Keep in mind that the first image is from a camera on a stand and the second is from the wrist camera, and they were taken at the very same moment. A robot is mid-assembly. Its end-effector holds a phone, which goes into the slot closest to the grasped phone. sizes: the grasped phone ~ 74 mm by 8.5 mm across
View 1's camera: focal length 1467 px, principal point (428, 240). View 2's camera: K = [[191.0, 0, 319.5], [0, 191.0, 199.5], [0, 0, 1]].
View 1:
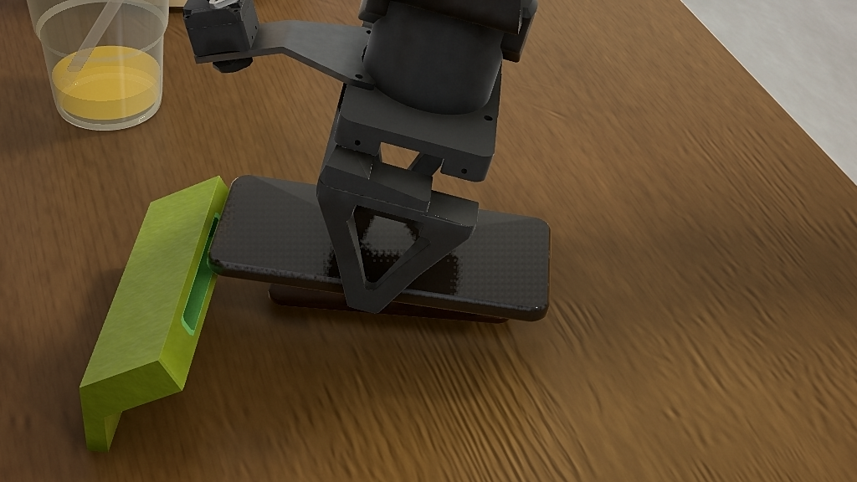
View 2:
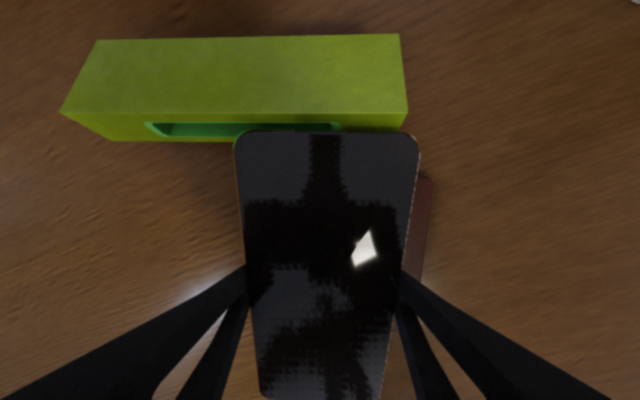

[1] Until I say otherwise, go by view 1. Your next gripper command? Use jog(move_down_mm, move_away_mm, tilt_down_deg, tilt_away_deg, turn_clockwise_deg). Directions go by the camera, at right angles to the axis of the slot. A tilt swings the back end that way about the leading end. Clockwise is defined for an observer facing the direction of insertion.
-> jog(19.2, -28.8, -29, -18, -2)

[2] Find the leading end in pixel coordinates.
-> (219, 221)

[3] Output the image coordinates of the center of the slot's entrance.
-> (204, 271)

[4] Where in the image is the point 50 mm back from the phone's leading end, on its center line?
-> (325, 236)

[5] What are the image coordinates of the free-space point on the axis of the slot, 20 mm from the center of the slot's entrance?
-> (242, 257)

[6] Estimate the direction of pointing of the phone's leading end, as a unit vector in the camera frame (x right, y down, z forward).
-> [-0.99, -0.15, -0.01]

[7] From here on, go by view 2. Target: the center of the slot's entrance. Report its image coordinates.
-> (243, 130)

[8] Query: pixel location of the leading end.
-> (326, 130)

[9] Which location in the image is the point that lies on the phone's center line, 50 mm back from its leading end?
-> (323, 243)

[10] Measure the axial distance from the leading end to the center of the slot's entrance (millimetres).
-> 2 mm

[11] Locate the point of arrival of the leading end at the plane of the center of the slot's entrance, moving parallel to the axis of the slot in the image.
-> (326, 126)

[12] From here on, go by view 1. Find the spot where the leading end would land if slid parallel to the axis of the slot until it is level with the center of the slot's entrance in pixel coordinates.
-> (216, 222)

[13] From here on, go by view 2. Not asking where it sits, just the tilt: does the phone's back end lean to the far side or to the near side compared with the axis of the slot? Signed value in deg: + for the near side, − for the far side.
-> -33

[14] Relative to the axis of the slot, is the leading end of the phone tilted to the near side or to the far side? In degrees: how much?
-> Near side, 33 deg
